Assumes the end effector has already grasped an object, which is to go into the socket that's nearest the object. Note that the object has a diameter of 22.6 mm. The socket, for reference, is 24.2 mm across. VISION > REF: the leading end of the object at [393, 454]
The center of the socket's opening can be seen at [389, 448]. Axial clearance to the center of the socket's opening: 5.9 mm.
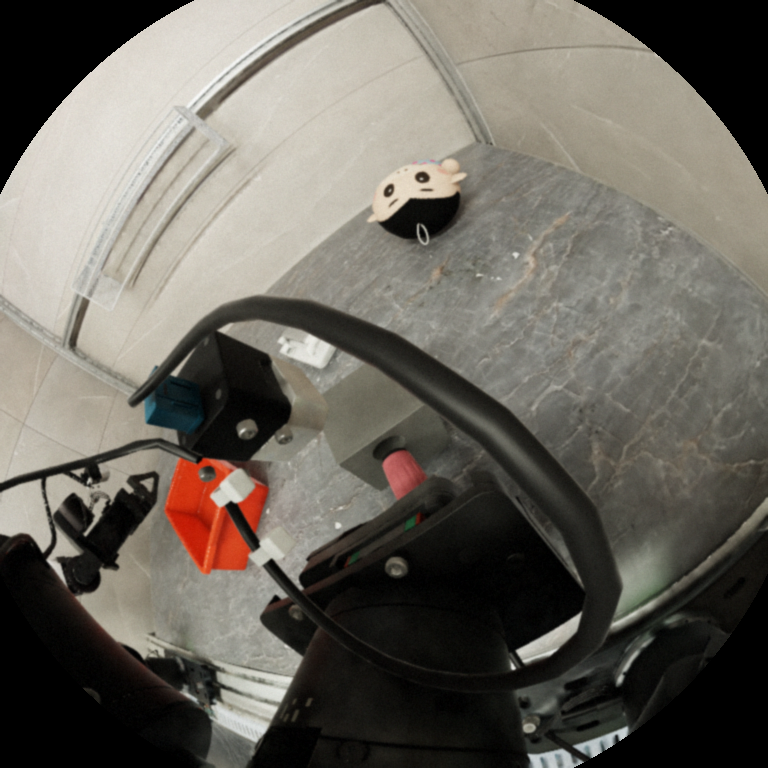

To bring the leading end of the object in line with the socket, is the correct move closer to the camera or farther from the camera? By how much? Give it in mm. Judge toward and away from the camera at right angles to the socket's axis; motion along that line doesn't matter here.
0 mm
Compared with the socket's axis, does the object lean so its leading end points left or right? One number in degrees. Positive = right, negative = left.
+2
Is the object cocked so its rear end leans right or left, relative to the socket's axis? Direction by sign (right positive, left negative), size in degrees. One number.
-2
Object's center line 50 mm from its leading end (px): [429, 518]
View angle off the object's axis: 60°
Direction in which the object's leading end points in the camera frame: [-0.40, -0.62, 0.68]
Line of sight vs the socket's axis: 58°
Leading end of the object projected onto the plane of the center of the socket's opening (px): [389, 448]
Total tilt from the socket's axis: 2°
